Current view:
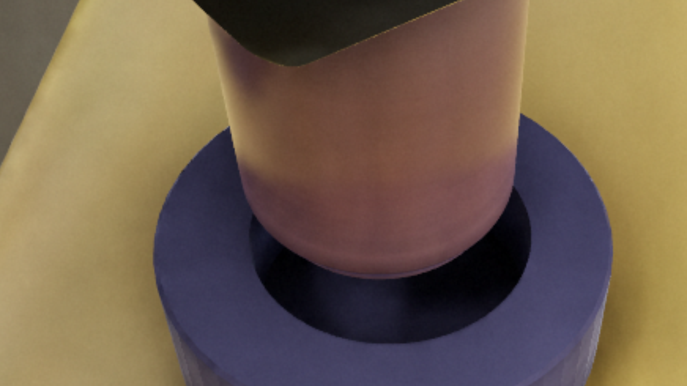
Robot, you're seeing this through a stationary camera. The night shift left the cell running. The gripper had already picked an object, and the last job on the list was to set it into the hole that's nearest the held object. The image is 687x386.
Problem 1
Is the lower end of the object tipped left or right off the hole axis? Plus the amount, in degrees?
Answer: right, 1°
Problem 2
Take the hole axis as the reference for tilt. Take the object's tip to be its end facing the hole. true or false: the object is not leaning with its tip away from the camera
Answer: false
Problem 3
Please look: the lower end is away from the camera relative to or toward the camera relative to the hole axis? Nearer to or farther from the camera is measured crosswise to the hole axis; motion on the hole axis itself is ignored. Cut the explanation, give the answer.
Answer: away
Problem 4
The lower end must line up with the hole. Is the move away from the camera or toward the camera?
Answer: toward
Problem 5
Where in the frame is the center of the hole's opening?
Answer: (394, 231)
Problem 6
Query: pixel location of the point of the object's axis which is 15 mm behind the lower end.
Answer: (377, 95)
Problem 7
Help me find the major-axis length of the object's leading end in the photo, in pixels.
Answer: 241 px
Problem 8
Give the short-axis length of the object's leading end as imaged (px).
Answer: 184 px
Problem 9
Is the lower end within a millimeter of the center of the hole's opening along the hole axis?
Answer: yes
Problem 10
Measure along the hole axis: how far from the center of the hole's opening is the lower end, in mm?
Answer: 1.0 mm
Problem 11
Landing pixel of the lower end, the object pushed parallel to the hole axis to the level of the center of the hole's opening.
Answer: (383, 192)
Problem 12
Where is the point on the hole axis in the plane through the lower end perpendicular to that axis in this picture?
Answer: (394, 225)
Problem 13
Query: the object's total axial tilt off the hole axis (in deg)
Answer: 4°
